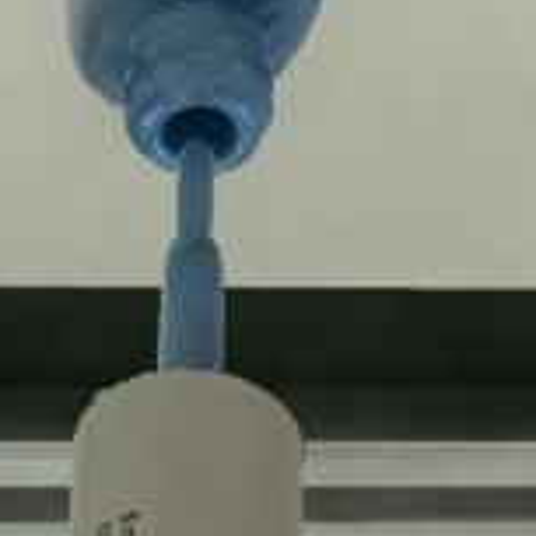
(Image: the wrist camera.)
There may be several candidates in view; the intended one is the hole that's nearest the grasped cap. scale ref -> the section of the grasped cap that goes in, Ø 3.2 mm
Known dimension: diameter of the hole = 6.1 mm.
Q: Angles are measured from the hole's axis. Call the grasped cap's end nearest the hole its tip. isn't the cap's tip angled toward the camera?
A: no

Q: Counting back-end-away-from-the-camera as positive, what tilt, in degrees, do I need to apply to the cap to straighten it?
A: 4.0 degrees

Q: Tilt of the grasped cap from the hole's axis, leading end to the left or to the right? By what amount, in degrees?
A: right, 0.9 deg

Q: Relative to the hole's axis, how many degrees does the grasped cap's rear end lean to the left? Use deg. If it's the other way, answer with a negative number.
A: 0.9
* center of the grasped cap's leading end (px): (196, 142)
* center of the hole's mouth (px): (199, 135)
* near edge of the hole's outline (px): (199, 108)
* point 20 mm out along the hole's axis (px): (198, 313)
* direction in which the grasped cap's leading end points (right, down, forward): [0.00, -0.70, 0.71]
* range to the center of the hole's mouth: 18.5 cm
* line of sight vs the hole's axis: 44.3 deg
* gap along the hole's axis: 1.0 mm
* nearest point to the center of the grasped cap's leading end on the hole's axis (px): (199, 143)
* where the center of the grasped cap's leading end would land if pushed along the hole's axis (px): (196, 133)
